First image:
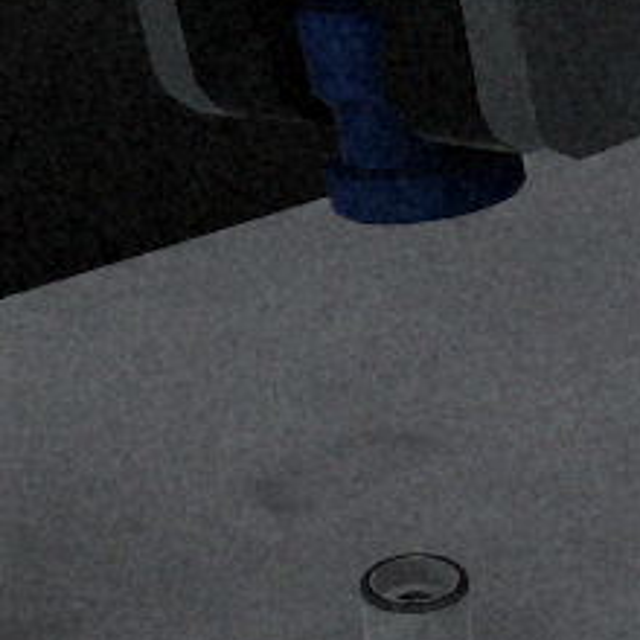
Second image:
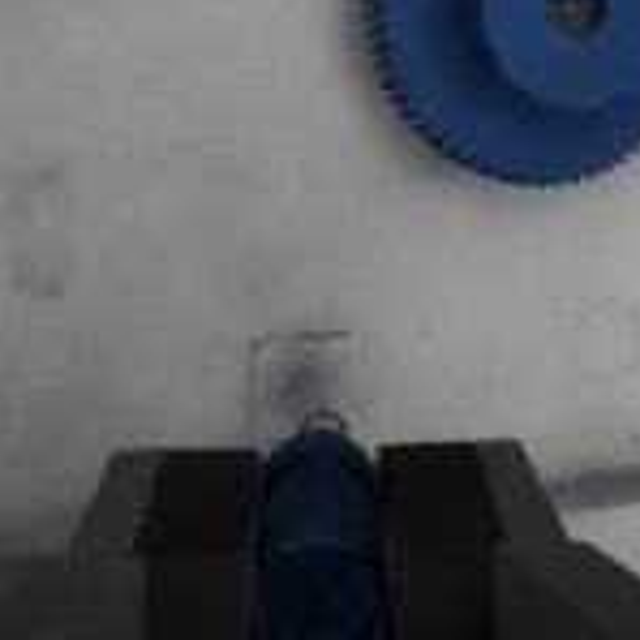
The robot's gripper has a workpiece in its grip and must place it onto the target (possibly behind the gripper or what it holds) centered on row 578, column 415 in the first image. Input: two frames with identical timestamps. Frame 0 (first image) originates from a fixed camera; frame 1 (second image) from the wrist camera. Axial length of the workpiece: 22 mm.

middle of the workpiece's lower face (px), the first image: [430, 197]
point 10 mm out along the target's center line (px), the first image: [407, 465]
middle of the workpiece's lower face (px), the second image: [316, 495]
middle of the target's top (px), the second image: [322, 443]
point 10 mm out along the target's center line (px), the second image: [336, 483]
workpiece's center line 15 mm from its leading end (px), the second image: [317, 605]
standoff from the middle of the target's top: 27 mm
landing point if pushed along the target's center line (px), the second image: [282, 383]
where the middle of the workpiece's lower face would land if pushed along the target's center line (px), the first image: [448, 511]

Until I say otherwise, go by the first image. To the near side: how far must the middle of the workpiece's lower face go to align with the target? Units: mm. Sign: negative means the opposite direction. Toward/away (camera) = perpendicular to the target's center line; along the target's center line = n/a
10

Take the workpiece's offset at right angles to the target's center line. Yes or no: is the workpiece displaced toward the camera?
No

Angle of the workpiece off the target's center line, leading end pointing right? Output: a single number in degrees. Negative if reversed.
9

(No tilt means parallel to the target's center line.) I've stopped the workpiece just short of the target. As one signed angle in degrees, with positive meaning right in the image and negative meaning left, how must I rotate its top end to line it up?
9°

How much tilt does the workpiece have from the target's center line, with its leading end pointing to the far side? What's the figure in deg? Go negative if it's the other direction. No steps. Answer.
-6

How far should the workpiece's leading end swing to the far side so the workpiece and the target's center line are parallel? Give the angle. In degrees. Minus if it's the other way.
6
